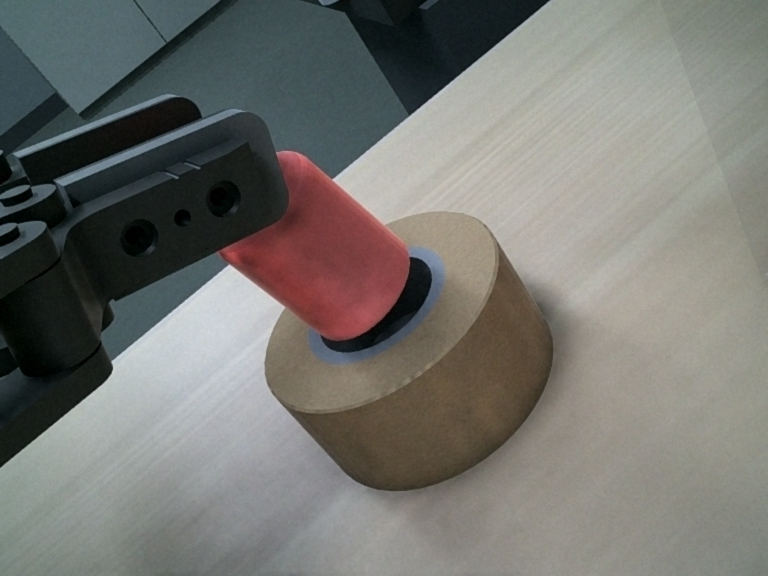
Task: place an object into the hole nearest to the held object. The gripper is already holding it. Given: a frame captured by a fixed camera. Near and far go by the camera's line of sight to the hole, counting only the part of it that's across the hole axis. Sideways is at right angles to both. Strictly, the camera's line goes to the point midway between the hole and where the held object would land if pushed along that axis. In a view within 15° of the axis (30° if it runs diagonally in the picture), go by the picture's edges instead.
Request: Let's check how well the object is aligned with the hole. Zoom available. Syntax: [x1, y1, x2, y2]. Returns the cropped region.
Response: [210, 130, 450, 370]
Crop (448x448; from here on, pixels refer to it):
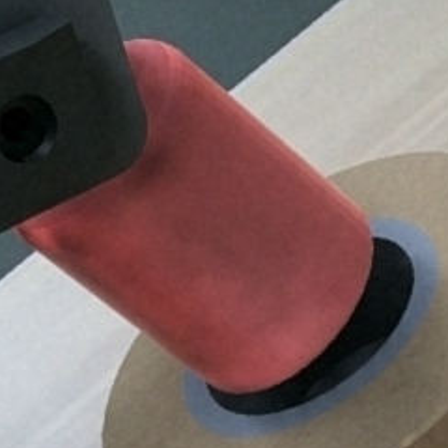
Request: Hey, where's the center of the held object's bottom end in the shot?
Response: [284, 295]
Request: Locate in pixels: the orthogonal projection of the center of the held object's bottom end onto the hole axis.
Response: [285, 292]
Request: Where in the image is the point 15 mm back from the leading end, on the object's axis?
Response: [204, 230]
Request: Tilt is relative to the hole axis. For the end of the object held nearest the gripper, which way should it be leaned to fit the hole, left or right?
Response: right
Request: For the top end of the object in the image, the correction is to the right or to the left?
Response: right
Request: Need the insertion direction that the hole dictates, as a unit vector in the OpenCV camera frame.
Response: [0.51, 0.68, 0.53]
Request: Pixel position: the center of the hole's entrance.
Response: [307, 322]
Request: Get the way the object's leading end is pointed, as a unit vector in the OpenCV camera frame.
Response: [0.63, 0.52, 0.58]
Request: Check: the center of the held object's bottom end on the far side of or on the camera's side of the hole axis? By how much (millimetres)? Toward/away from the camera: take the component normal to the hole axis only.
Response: 0 mm
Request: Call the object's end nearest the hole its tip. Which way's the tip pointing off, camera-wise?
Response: Away from the camera.
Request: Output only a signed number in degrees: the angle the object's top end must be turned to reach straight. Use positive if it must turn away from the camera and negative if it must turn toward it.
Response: 4
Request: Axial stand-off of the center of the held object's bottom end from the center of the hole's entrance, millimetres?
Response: 5 mm
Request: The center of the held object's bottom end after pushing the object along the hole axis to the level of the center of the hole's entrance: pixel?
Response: [307, 325]
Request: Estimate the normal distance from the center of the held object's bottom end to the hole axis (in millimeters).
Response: 0
